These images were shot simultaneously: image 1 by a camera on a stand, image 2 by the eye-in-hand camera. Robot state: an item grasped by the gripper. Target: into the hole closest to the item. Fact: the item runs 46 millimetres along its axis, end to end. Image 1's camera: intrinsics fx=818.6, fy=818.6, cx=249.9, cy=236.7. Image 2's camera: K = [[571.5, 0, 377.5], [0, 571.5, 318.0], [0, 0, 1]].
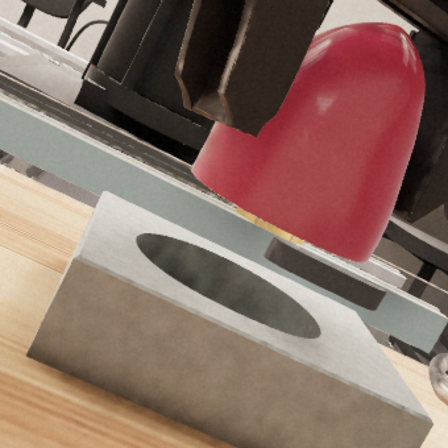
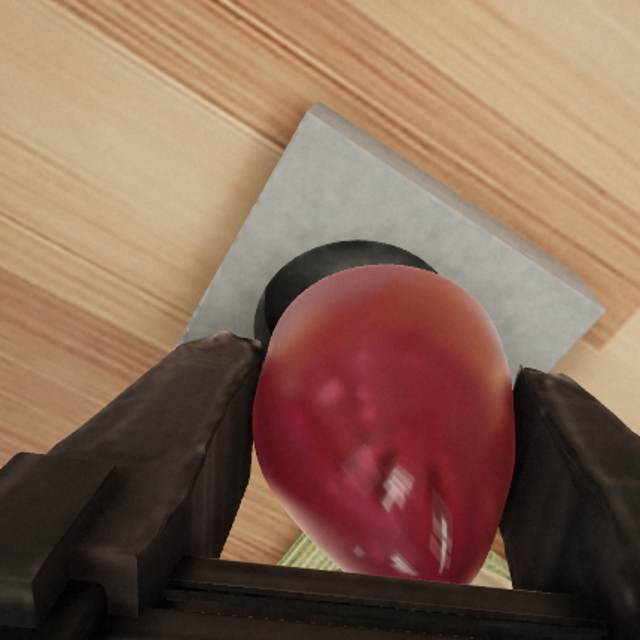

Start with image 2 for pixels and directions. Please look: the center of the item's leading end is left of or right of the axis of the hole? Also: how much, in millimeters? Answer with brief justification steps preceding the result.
Leading end at [384, 369], hole at [357, 337]
Gap along the axis ≈ 16.8 mm
Pushed straight in, it lands at [385, 327]
Its miss has a component of 27.0 px right
Scale that way ≈ 4.79 px/mm
Offset = 27.0 / 4.79 = 5.6 mm
Answer: right, 5.6 mm

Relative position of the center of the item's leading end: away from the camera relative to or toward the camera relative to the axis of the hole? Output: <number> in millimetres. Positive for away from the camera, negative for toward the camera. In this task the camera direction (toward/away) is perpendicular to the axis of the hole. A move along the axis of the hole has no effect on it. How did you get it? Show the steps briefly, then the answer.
Image 2: leading end at [384, 369], hole at [357, 337]
Image 1: leading end at [279, 214], hole at [229, 282]
Let g be the gap along the axis, d the offset away from image 2's camera, and s the offset to the right in image 2
s ≈ 5.6 mm
In image 2 it looks 5.4 mm out along the axis: 0.47 g + 0.88 d - 0.04 s = 5.4
In image 1 it looks 17.6 mm out along the axis: 0.98 g - 0.16 d + 0.14 s = 17.6
Solving: g = 16.7 mm, d = -2.6 mm
Answer: -2.6

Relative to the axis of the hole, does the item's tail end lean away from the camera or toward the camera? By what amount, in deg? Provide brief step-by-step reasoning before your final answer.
If it were straight, the item would be seen about 31° from end-on
It's seen about 32° from end-on
Its tail end leans 32 - 31 = 1° away from the camera, so its leading end points toward the camera
Answer: away, 1 degree
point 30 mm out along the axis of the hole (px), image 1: [297, 154]
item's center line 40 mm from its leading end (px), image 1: [370, 41]
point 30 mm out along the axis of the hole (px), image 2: [348, 424]
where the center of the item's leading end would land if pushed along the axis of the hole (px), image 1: [242, 283]

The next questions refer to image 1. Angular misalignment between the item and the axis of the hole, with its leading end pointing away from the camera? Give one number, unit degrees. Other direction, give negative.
1

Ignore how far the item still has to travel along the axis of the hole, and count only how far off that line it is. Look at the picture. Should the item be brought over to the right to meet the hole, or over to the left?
left

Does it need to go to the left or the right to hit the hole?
left
